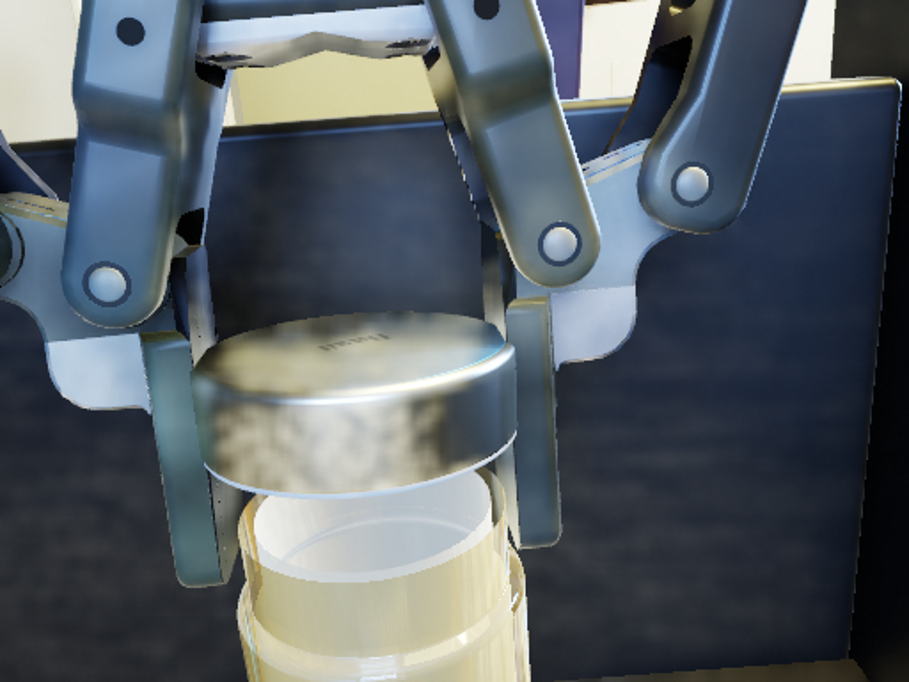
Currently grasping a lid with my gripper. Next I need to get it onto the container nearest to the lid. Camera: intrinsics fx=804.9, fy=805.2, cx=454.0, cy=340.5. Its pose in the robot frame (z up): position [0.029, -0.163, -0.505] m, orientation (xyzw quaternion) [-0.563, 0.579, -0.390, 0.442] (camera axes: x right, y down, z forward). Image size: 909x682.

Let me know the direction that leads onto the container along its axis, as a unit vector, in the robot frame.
[0.00, 0.00, -1.00]
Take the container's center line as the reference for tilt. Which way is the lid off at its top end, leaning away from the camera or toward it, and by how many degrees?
Away from the camera, 3°
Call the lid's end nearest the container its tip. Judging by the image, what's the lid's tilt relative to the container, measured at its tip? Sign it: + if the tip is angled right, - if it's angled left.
-2°
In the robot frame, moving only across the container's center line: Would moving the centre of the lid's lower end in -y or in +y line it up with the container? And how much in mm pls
-y, 0.2 mm
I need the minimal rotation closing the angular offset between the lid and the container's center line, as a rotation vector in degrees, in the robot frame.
[-1, -4, 0]
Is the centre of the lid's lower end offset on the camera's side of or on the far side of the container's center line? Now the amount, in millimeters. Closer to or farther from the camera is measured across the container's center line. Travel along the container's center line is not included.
camera's side, 0.4 mm
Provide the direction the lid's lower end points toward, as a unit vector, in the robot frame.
[-0.07, 0.02, -1.00]
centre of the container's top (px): [380, 571]
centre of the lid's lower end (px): [362, 432]
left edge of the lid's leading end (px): [202, 448]
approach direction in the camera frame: [0.07, 0.95, 0.30]
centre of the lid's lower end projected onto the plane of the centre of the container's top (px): [378, 572]
